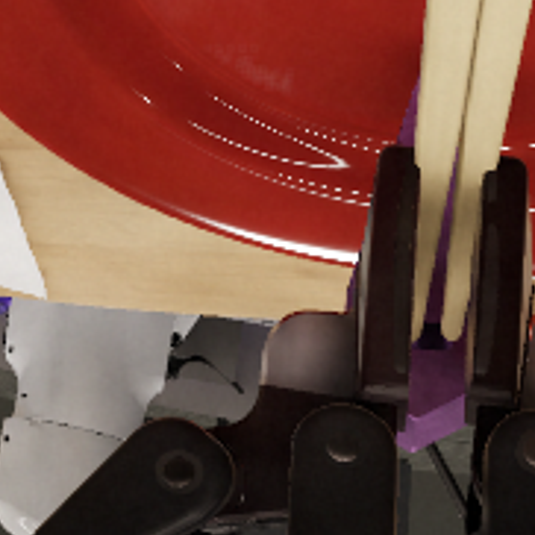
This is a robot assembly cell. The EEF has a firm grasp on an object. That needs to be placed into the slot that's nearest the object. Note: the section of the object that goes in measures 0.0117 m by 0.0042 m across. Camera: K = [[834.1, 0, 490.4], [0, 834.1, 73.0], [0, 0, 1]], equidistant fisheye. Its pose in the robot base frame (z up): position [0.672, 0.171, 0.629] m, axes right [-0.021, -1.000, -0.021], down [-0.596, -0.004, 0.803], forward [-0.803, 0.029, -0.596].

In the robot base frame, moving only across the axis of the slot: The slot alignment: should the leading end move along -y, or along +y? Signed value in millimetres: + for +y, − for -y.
2.2

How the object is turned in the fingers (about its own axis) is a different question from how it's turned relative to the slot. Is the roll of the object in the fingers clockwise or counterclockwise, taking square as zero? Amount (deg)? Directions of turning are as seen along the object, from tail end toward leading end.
7° counterclockwise

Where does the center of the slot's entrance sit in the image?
[419, 335]

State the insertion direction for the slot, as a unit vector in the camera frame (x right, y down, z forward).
[-0.11, 0.59, 0.80]

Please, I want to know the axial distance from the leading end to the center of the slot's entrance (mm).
4.2

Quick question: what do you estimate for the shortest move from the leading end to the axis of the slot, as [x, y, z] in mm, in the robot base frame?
[0.3, 2.2, -0.5]

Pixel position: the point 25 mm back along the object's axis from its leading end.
[441, 261]

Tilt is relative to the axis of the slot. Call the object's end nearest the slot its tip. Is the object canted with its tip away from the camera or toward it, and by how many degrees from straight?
Tip toward the camera, 10°

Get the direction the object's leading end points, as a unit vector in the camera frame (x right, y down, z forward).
[-0.12, 0.72, 0.68]

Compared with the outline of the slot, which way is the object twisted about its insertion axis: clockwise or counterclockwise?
It's twisted counterclockwise.

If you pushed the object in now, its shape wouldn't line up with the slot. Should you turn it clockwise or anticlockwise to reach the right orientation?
Turn it clockwise.

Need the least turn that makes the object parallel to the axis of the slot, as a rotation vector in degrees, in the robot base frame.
[-1, -10, 1]

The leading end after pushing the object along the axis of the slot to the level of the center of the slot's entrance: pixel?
[429, 338]

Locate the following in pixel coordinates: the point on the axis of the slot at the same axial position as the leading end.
[419, 328]

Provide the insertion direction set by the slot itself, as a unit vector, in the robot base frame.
[-0.99, 0.13, 0.00]

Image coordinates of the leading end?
[430, 332]
